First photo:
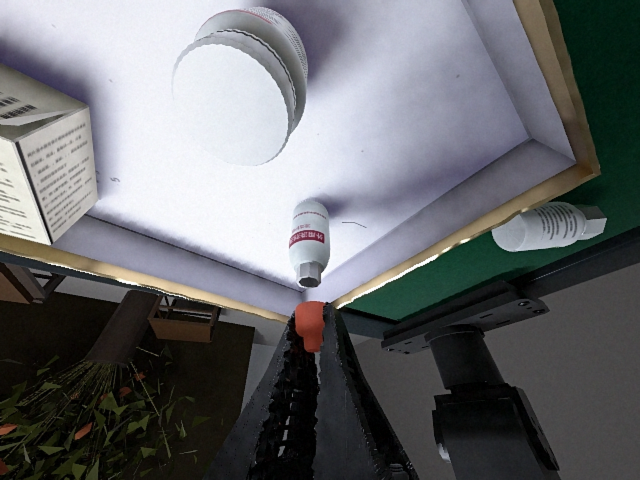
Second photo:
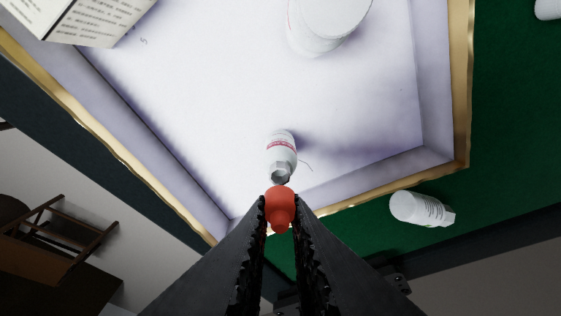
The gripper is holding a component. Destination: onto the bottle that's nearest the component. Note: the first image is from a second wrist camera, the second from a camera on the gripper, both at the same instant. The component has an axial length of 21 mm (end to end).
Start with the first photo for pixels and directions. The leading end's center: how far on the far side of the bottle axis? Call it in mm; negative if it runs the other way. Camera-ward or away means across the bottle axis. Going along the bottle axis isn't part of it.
4.6
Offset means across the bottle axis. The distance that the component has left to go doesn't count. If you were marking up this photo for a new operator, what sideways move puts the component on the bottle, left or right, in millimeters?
Left, 2.3 mm
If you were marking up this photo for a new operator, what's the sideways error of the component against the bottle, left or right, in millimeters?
Right, 2.3 mm
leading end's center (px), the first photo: (312, 308)
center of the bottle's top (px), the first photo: (308, 282)
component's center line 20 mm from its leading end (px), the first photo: (313, 348)
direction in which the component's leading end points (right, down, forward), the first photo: [-0.04, -0.76, 0.65]
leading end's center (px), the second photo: (279, 197)
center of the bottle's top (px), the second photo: (279, 177)
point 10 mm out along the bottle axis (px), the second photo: (279, 187)
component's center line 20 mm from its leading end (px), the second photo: (279, 227)
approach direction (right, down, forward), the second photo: [-0.01, -0.47, 0.88]
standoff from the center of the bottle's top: 13.4 mm
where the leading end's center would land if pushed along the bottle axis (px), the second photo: (279, 183)
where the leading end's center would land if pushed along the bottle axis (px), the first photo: (312, 286)
